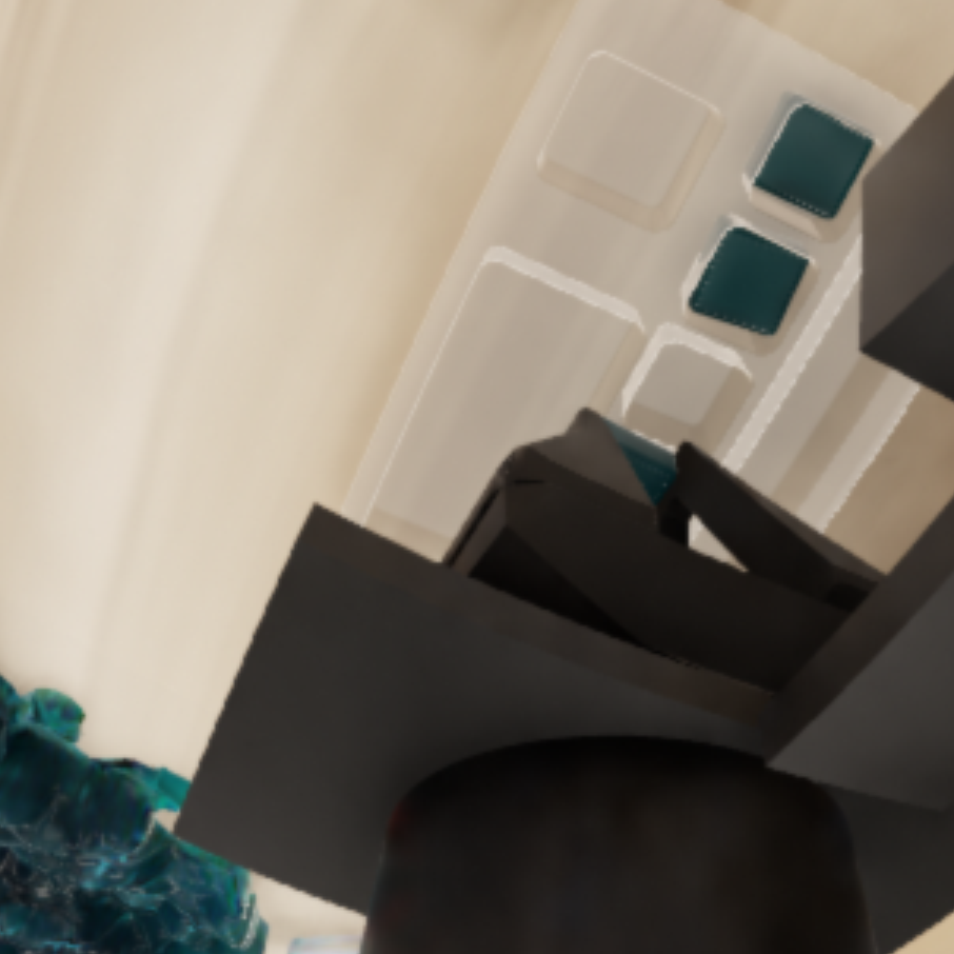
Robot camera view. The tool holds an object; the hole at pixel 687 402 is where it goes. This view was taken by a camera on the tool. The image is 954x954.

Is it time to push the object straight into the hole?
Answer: Not yet. Swing the object's tail end 4.5° right, pivoting on its leading end. Twist it 3.2° counterclockwise, as seen from its tail end. Shift the object 18 mm right and 11 mm closer to the camera. Then slide it straight in.
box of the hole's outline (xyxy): [615, 336, 759, 462]
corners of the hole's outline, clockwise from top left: (666, 336), (759, 377), (706, 462), (615, 425)
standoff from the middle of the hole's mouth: 4 mm
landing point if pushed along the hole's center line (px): (612, 456)
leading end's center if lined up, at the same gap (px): (689, 410)
